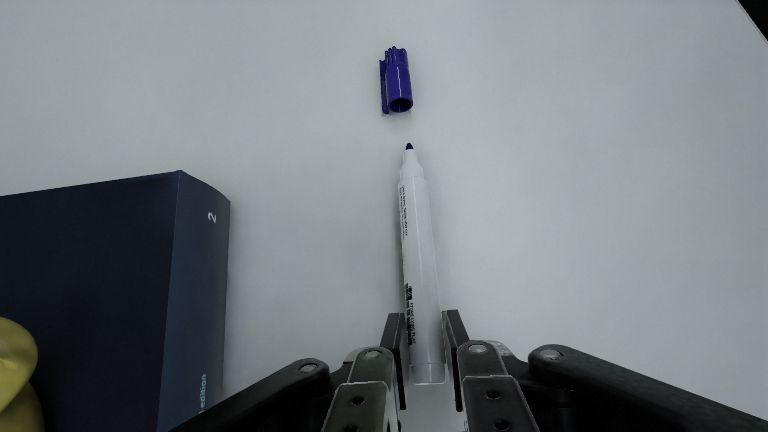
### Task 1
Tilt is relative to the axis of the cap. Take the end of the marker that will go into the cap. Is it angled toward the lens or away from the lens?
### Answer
Away from the lens
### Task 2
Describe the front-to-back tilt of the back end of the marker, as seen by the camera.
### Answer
Leaning toward the camera
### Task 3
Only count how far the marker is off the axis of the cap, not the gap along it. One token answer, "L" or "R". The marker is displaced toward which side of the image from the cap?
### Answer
R
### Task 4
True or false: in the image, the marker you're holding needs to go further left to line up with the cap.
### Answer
True
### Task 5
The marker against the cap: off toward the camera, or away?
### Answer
toward the camera
